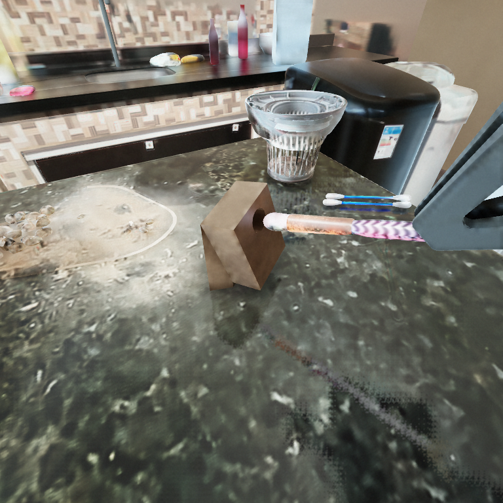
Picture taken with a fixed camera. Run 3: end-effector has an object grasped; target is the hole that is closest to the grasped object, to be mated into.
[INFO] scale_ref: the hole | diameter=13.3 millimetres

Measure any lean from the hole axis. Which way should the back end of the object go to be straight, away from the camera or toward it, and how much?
Away from the camera, 2 degrees.
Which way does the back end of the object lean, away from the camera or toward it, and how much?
Toward the camera, 2 degrees.
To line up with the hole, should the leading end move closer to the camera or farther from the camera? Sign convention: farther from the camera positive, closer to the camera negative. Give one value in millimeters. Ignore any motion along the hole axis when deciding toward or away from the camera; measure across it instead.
0
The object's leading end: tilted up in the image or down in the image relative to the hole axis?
down
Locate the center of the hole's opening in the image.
[259, 220]
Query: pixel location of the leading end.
[264, 220]
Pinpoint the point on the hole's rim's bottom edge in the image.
[257, 232]
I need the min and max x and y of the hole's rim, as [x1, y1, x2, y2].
[252, 207, 265, 232]
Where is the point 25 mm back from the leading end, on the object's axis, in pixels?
[307, 224]
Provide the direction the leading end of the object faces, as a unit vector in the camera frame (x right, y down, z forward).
[-0.83, -0.12, 0.55]
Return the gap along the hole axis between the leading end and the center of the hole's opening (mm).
3
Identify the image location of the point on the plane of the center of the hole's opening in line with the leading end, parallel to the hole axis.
[259, 220]
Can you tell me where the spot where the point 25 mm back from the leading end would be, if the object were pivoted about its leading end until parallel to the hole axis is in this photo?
[308, 227]
